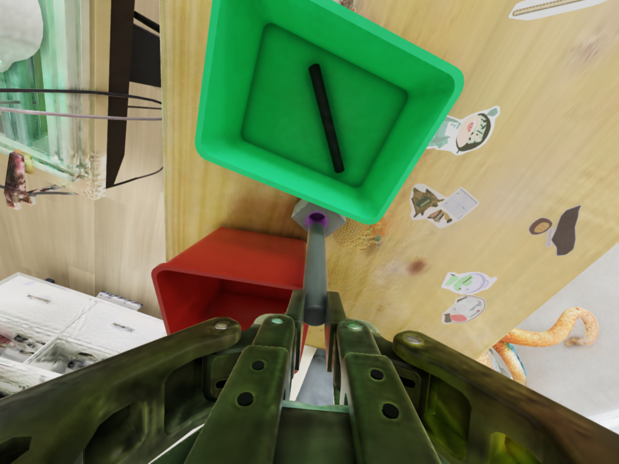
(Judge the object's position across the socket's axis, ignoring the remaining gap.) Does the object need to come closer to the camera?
Yes.
